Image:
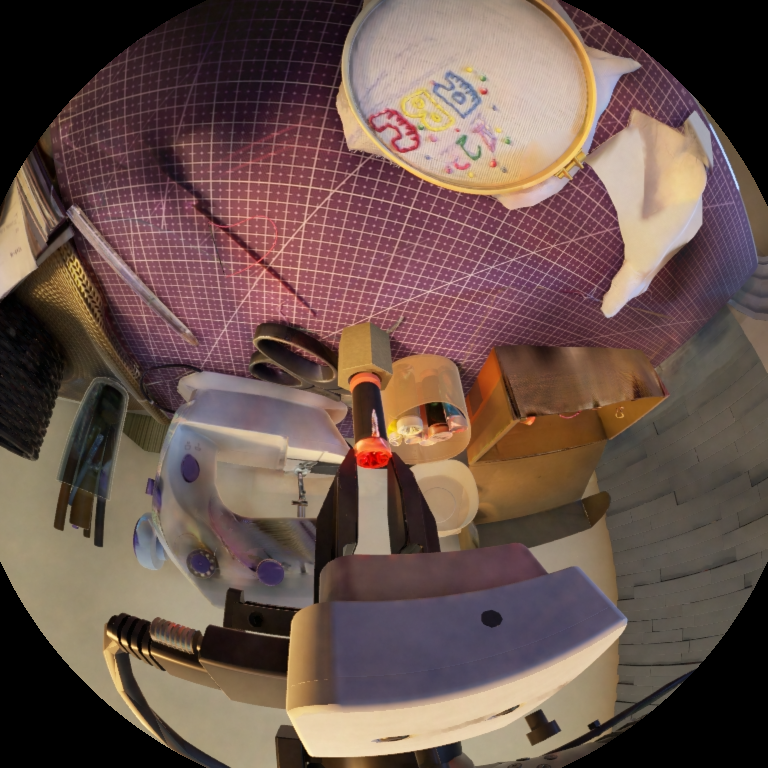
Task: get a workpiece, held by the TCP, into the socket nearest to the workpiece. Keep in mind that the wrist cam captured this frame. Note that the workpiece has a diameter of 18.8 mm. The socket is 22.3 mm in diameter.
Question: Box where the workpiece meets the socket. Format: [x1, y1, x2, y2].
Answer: [270, 350, 450, 530]
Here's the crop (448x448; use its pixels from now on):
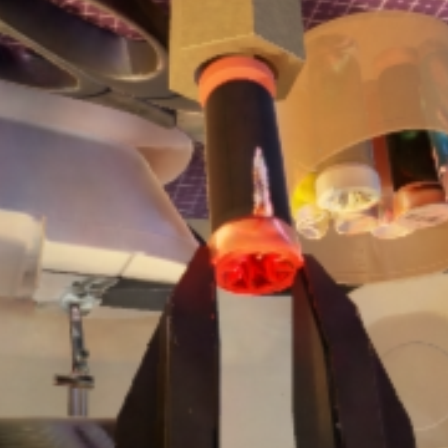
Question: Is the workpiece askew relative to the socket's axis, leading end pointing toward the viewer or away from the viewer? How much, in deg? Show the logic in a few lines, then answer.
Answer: If it were straight, the workpiece would be seen about 58° from end-on
It's seen about 43° from end-on
Its back end leans 58 - 43 = 15° toward the viewer, so its leading end points away from the viewer
=> Away, 15°
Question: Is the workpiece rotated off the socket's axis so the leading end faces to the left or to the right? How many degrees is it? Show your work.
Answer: Leading end at (236, 84)
50 mm back along its center line: (254, 252)
If it were straight, that would be at (245, 278)
The difference has a component of 9.4 px to the right
At about 4.75 px/mm, that's 9.4 / 4.75 = 2.0 mm
Its back end leans asin(2.0 / 50) = 2° that way, so its leading end points to the left
=> Left, 2°
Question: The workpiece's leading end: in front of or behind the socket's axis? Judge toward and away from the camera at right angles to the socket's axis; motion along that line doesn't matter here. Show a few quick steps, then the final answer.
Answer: Leading end at (236, 84), socket at (236, 76)
Gap along the axis ≈ 6.7 mm
Pushed straight in, it lands at (236, 62)
Its miss has a component of 14.7 px toward the viewer
Scale that way ≈ 2.14 px/mm
Offset = 14.7 / 2.14 = 6.9 mm
=> In front
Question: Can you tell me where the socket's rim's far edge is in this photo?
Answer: (237, 98)
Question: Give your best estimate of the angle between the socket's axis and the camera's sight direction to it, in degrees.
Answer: 57°
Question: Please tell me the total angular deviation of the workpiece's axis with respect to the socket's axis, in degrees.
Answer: 14°
